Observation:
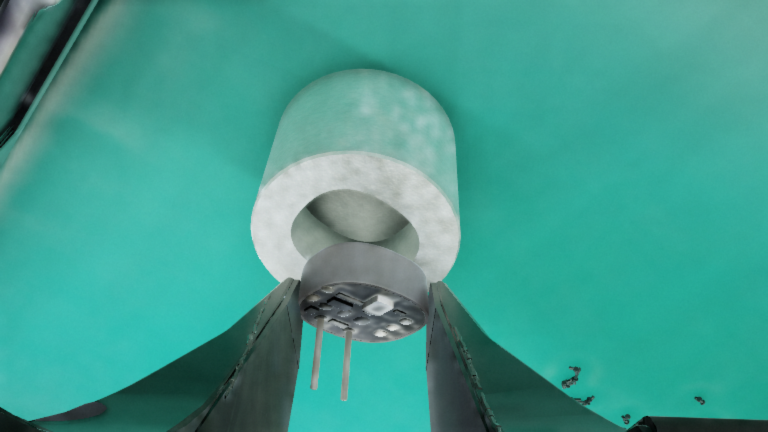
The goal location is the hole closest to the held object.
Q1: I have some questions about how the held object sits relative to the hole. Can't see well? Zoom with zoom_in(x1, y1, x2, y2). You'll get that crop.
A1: zoom_in(220, 140, 510, 430)
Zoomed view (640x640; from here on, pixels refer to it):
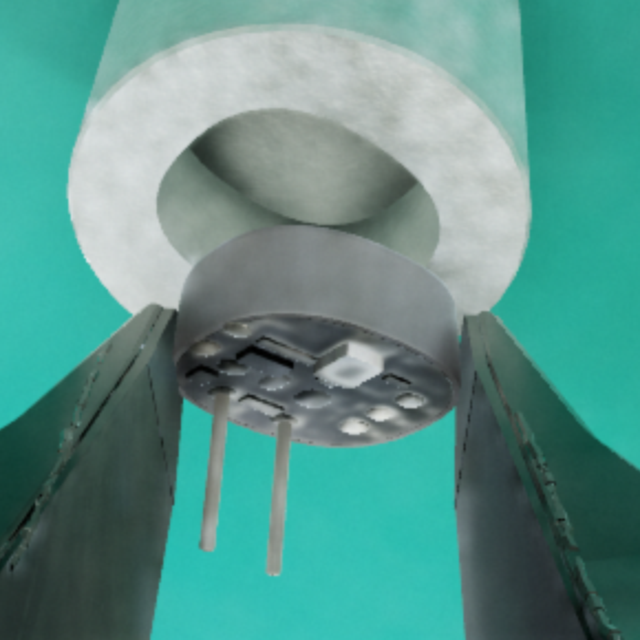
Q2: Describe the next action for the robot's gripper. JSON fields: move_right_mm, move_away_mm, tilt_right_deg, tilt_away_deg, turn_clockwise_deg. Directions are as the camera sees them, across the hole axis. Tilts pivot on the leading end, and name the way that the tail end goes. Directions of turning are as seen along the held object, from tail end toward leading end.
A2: {"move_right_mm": -3.0, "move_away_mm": -2.6, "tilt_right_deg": -2, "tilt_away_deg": -16, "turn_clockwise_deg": 0}
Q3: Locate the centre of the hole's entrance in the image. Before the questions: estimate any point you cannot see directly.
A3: (298, 220)
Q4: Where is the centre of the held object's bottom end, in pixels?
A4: (320, 292)
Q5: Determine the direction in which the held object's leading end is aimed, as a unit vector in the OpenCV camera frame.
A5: [0.04, -0.82, 0.57]
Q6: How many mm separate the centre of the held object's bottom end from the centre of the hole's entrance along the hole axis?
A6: 7.4 mm
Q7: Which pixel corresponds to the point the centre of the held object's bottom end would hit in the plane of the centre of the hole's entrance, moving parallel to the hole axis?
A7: (325, 242)
